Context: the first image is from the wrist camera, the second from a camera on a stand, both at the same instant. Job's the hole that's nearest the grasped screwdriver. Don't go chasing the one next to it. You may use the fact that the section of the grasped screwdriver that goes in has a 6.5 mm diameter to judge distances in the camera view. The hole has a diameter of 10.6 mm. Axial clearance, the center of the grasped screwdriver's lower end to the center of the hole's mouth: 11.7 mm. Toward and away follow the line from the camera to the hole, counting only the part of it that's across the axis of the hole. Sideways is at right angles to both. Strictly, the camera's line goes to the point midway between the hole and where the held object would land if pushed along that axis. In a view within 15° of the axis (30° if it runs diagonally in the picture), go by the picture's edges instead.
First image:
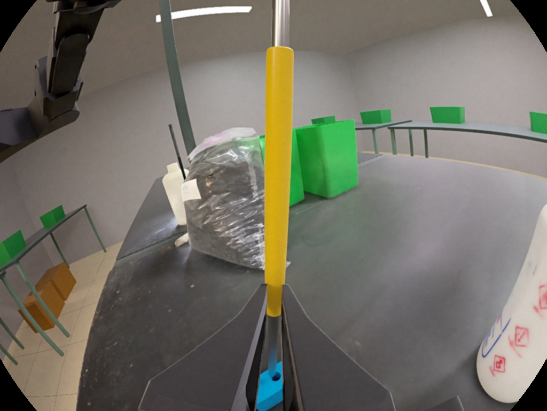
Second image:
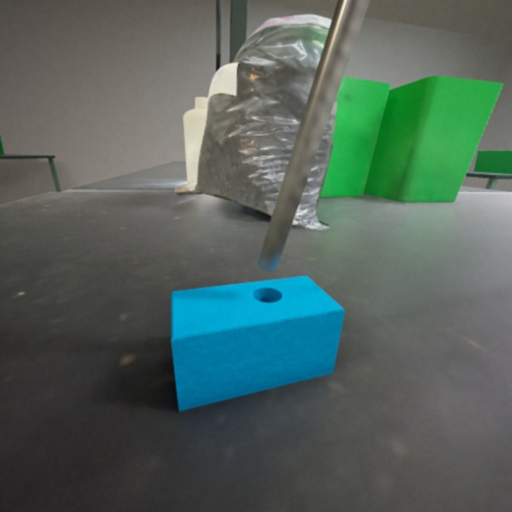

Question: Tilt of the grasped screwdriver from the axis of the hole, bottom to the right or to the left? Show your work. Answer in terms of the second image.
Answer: Bottom at (266,267)
50 mm back along its center line: (322,94)
If it were straight, that would be at (275,90)
The difference has a component of 46.3 px to the right
At about 3.99 px/mm, that's 46.3 / 3.99 = 11.6 mm
Its top leans asin(11.6 / 50) = 13° that way, so its bottom points to the left
=> Left

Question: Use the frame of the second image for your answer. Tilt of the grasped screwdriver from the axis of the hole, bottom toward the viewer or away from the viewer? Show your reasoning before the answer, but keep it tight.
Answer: If it were straight, the grasped screwdriver would be seen about 66° from end-on
It's seen about 63° from end-on
Its top leans 66 - 63 = 3° toward the viewer, so its bottom points away from the viewer
=> Away

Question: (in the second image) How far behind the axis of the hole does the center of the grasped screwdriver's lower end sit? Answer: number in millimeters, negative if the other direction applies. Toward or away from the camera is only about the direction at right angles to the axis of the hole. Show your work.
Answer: The second image: bottom at (266,267), hole at (267,294)
The first image: bottom at (271,373), hole at (275,376)
Let g be the gap along the axis, d the offset away from the second image's camera, and s the offset to the right in the second image
s ≈ -0.8 mm
In the second image it looks 9.0 mm out along the axis: 0.86 g + 0.5 d = 9.0
In the first image it looks 3.4 mm out along the axis: 0.45 g + 0.87 d - 0.22 s = 3.4
Solving: g = 11.9 mm, d = -2.4 mm
=> -2.4
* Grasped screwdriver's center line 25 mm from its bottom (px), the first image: (272,362)
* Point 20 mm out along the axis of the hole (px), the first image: (270,367)
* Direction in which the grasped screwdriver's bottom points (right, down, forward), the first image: [-0.02, 0.93, 0.38]
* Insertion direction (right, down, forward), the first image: [0.22, 0.91, 0.35]
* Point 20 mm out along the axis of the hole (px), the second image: (270,241)
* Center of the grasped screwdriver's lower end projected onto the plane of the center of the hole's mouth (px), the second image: (264,297)
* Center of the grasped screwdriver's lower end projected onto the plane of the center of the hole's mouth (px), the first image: (274,378)

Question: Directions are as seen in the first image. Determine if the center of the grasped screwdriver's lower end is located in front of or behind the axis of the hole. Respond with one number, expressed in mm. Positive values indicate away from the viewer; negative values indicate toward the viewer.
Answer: -2.0

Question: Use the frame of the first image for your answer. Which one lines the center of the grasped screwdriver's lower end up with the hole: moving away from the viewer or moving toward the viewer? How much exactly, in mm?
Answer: 2.0 mm away

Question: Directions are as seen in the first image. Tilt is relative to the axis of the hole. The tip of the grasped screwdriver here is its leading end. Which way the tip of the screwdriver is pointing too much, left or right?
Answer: It points too much to the left.
